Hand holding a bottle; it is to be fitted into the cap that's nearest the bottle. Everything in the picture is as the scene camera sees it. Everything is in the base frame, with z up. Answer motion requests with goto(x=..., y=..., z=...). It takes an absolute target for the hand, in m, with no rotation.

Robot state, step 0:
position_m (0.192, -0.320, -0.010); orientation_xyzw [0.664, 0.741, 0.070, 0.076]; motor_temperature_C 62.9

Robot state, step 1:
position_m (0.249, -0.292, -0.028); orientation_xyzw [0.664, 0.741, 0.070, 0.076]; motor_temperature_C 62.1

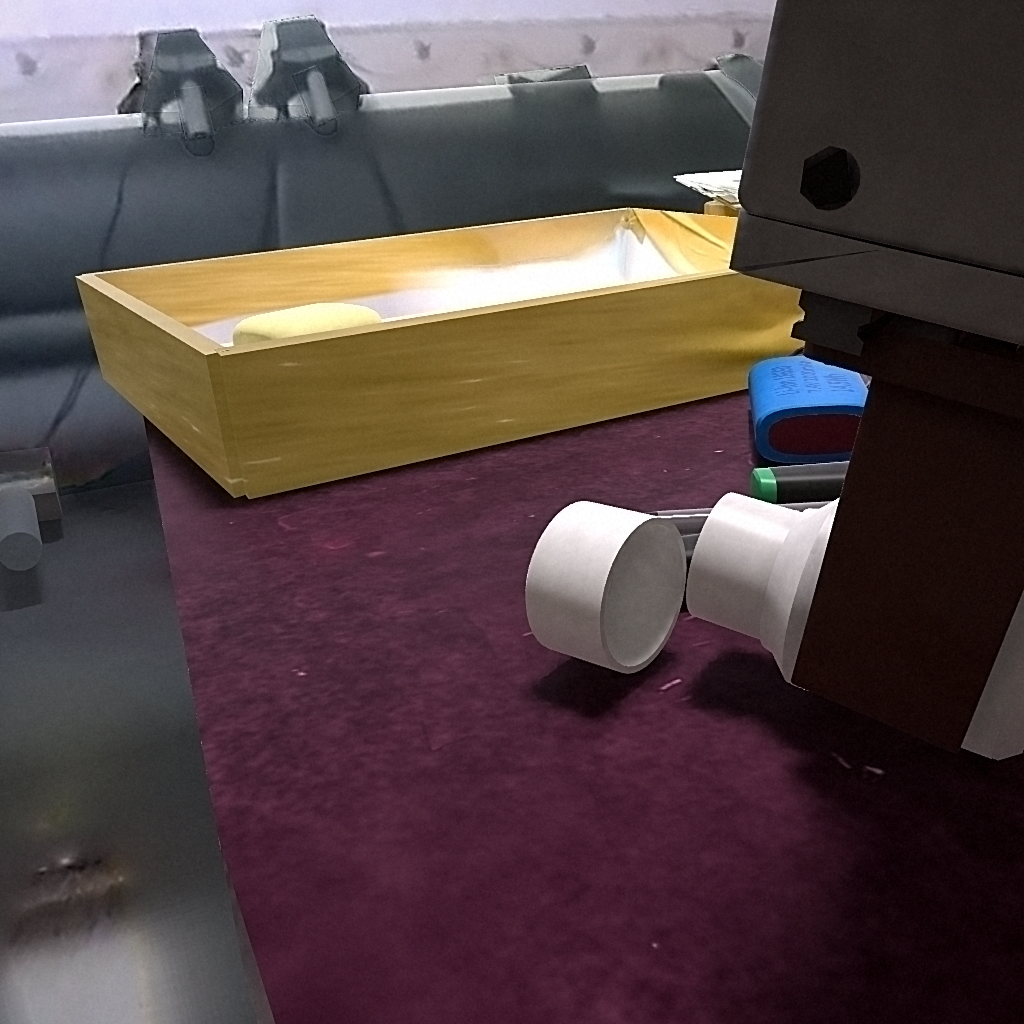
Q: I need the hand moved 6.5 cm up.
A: goto(x=0.249, y=-0.292, z=0.037)
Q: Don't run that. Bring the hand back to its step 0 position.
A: goto(x=0.192, y=-0.320, z=-0.010)
